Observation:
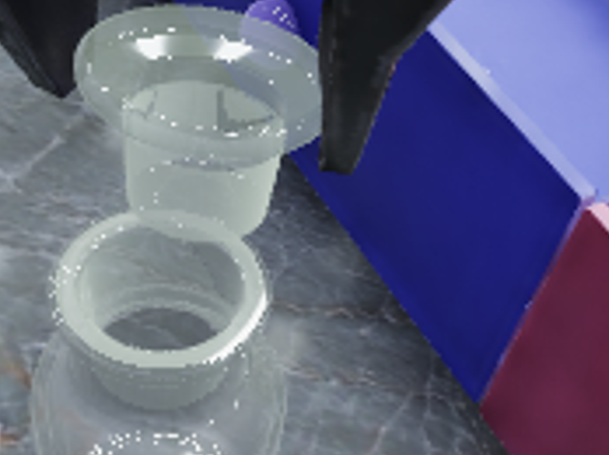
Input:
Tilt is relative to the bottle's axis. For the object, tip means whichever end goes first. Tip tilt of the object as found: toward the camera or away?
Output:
As found, the tip is tilted 9° toward the camera.
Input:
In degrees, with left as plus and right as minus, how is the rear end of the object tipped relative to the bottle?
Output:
-2°
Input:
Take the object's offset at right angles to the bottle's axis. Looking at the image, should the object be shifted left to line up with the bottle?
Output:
Yes
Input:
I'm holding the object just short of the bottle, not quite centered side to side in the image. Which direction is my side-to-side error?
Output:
Rightward.
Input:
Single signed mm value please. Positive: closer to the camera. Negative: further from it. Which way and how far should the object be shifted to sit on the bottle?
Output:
14.5
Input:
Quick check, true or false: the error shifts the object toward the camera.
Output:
False
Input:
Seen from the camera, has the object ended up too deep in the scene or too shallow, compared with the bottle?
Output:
Too deep
